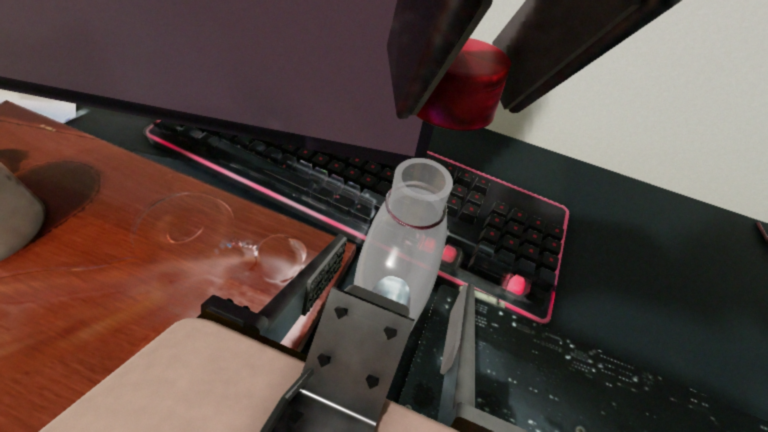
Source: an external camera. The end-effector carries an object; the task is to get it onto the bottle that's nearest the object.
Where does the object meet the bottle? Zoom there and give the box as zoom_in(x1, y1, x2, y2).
zoom_in(330, 0, 590, 260)
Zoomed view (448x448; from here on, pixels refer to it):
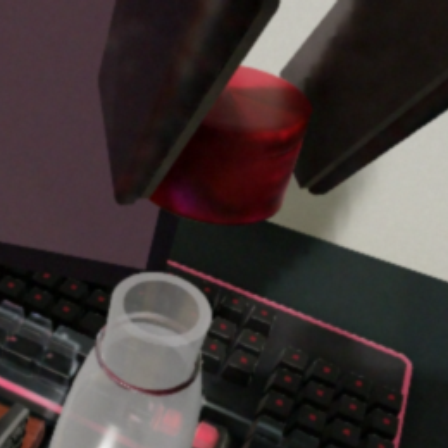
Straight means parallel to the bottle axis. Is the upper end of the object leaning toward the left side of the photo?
Yes
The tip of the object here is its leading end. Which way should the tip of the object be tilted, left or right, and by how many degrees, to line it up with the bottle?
Left, 4 degrees
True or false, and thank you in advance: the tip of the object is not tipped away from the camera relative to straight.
True
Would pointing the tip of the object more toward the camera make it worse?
Yes
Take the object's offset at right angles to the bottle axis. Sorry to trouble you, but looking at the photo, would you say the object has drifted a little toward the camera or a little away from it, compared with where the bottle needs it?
away
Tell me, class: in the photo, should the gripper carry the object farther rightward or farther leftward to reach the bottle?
It should carry it farther leftward.
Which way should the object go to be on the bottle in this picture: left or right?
left
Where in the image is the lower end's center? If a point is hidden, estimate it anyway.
(209, 182)
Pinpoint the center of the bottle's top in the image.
(161, 307)
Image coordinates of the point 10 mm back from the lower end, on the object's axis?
(221, 134)
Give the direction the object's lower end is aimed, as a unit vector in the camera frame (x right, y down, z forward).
[-0.07, 0.67, 0.74]
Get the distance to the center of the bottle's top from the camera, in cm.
14.7 cm
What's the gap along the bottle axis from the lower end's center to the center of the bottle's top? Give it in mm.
35 mm
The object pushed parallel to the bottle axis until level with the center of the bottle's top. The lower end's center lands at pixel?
(172, 304)
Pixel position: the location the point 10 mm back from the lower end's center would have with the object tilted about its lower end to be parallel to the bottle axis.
(223, 136)
